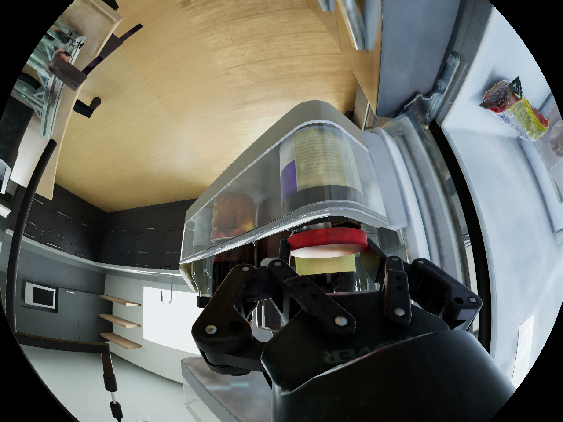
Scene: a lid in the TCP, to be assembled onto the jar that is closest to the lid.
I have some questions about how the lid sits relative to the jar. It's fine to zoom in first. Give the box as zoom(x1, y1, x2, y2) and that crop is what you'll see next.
zoom(280, 170, 430, 320)
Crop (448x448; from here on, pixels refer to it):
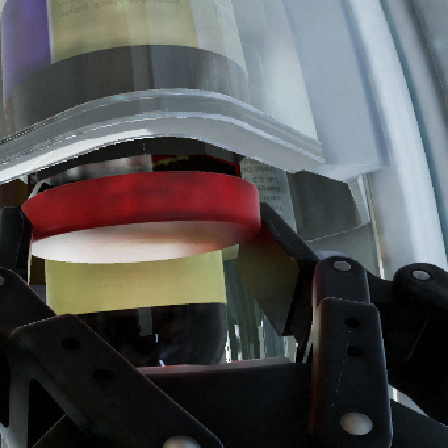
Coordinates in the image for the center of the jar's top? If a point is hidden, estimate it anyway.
[136, 191]
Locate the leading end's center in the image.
[139, 205]
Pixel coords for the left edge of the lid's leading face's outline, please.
[22, 214]
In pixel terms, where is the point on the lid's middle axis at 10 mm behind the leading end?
[141, 242]
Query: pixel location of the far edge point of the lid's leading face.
[141, 228]
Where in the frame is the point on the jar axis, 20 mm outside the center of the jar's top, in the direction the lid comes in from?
[143, 266]
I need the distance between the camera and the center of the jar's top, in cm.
16.2 cm
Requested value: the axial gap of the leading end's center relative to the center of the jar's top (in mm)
3.1 mm
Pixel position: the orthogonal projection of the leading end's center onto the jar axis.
[137, 202]
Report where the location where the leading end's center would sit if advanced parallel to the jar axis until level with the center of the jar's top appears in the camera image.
[138, 194]
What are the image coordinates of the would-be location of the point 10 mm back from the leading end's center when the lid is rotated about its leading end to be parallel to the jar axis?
[142, 242]
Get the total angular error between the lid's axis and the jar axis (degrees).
1.0 degrees
